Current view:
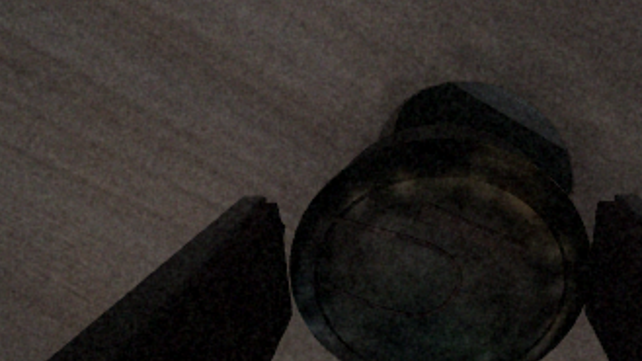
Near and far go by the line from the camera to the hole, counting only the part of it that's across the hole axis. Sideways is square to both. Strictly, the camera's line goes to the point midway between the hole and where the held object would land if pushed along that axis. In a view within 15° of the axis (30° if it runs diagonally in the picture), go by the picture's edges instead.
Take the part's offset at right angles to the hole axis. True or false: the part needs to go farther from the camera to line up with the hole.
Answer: True
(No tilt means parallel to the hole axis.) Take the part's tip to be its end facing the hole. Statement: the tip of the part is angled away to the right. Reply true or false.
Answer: false
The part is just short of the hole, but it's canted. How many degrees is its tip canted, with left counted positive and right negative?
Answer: +14°
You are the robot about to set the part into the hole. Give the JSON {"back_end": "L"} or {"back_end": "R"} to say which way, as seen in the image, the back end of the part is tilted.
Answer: {"back_end": "R"}
